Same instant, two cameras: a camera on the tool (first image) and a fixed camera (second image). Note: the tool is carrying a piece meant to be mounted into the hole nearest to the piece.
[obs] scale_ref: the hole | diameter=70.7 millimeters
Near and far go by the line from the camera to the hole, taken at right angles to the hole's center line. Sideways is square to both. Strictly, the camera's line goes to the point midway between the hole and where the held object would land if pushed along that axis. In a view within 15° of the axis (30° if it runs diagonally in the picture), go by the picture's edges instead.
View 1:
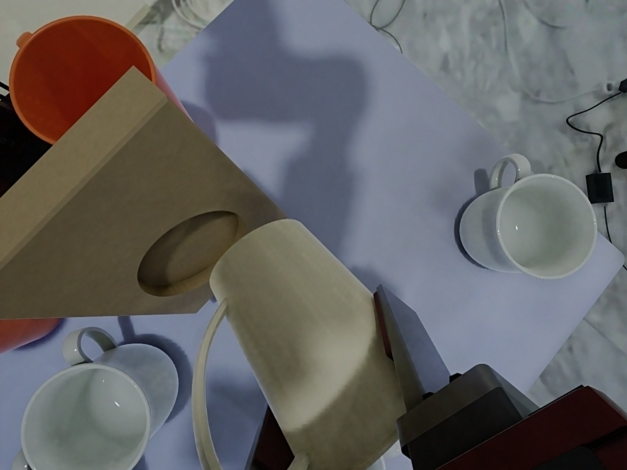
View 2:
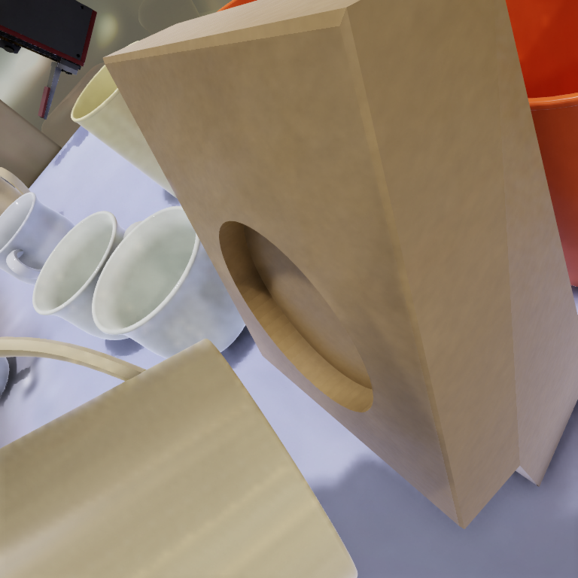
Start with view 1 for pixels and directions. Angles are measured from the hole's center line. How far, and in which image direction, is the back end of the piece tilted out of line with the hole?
6° to the left
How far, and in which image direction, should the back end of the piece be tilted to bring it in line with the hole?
6° to the right
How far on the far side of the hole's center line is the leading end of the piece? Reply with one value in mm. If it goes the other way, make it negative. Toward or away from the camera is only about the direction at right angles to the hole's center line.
3.0
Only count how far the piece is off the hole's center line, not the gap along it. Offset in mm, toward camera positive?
-3.0 mm
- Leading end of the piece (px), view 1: [261, 258]
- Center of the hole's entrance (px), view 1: [199, 255]
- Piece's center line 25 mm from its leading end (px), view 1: [283, 288]
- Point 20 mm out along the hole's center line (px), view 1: [217, 277]
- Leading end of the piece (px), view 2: [275, 448]
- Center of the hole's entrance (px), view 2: [288, 320]
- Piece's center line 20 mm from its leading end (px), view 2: [208, 496]
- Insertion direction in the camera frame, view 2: [0.76, -0.57, 0.31]
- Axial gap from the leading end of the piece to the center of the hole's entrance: 27.6 mm
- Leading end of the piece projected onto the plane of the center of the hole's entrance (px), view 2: [351, 381]
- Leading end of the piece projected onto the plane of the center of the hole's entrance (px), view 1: [235, 231]
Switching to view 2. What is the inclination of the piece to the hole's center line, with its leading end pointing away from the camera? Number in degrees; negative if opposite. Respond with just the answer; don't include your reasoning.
-3
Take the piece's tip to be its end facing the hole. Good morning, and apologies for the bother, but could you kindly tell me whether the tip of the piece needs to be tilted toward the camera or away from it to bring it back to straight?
Away
